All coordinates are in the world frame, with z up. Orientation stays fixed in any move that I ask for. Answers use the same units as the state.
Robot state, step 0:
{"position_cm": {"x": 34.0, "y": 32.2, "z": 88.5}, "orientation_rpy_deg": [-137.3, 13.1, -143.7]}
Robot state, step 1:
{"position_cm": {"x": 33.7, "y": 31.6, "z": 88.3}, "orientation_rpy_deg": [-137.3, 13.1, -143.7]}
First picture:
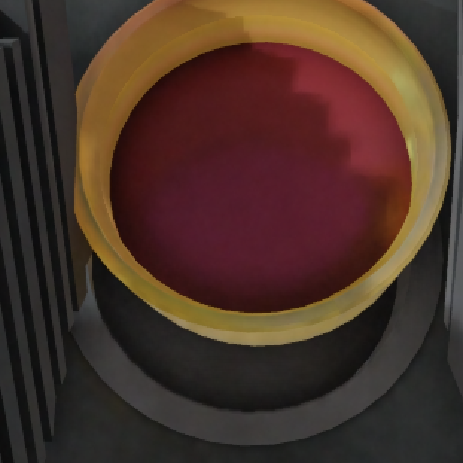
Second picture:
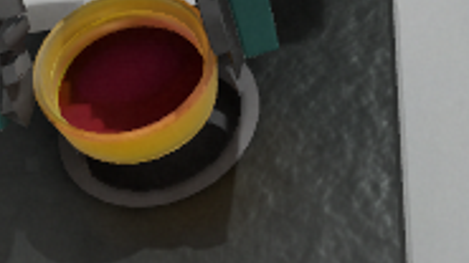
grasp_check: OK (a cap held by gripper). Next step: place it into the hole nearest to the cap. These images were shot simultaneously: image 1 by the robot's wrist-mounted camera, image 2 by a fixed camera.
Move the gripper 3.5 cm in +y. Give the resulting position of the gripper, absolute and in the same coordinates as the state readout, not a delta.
{"x": 33.7, "y": 35.1, "z": 88.3}
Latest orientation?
[-137.3, 13.1, -143.7]
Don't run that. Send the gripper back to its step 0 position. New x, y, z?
{"x": 34.0, "y": 32.2, "z": 88.5}
